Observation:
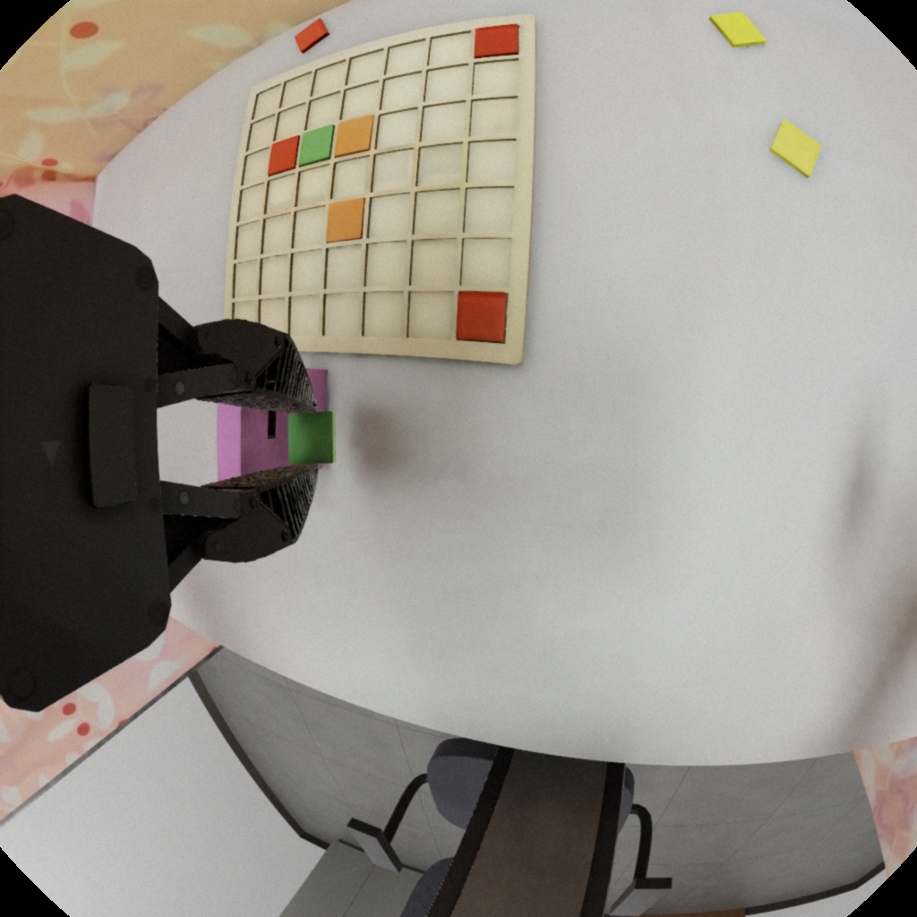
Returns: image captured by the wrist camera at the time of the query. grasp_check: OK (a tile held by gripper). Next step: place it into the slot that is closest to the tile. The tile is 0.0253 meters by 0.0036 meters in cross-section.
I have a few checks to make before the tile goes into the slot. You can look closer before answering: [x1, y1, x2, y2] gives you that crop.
[210, 350, 380, 520]
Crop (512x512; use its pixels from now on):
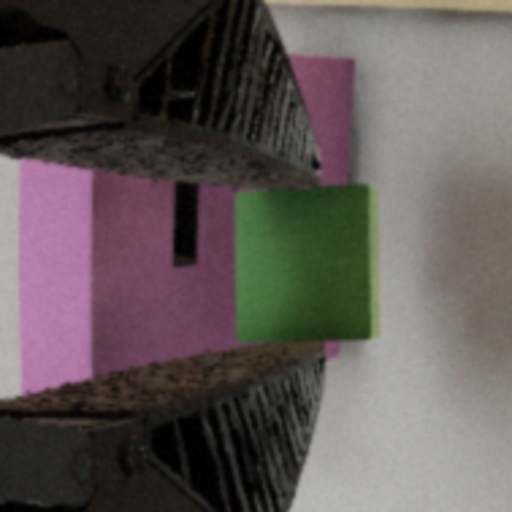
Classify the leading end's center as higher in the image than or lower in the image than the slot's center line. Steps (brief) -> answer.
Leading end at (240, 267), slot at (187, 183)
Gap along the axis ≈ 17.3 mm
Pushed straight in, it lands at (169, 254)
Its miss has a component of 72.9 px toward the bottom of the picture
Scale that way ≈ 5.64 px/mm
Offset = 72.9 / 5.64 = 12.9 mm
Final answer: lower
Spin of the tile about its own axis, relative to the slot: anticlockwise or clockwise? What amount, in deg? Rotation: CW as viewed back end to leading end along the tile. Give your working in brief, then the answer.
Across its leading end, its midline runs from (240, 192) to (242, 341)
Matched to the slot, that would run from (235, 192) to (247, 340)
So it's rolled about 8° clockwise
Final answer: clockwise, 8 degrees
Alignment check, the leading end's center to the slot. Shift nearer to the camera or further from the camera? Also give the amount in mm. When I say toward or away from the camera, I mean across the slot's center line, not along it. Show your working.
Leading end at (240, 267), slot at (187, 183)
Gap along the axis ≈ 17.3 mm
Pushed straight in, it lands at (169, 254)
Its miss has a component of 6.2 px nearer to the camera
Scale that way ≈ 3.8 px/mm
Offset = 6.2 / 3.8 = 1.6 mm
Final answer: further, 1.6 mm
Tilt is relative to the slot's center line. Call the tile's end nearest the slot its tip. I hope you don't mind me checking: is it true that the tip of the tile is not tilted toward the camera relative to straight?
No
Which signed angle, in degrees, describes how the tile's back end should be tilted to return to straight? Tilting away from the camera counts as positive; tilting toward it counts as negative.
-11°
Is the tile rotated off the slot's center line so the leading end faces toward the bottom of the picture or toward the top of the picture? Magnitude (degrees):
down, 10 degrees
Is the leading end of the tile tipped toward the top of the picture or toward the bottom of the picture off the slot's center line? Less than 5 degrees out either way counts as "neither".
down
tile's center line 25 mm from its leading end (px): (372, 262)
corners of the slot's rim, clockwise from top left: (179, 106), (202, 106), (195, 258), (173, 261)
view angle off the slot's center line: 46 degrees
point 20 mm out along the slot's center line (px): (270, 194)
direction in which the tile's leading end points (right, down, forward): [-0.99, 0.02, 0.12]
